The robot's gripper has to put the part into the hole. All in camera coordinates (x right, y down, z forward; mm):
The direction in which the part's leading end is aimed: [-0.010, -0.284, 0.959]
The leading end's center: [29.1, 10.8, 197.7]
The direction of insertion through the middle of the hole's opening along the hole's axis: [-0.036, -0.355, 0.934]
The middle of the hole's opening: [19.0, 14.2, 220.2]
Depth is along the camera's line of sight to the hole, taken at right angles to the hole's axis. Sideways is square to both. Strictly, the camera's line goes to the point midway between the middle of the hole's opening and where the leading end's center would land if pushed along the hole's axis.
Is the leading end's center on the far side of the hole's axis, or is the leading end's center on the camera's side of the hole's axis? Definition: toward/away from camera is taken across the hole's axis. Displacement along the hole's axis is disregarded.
camera's side
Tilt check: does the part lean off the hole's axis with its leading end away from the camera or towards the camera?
away
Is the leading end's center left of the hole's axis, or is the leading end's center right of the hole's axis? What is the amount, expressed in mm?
right, 12.6 mm
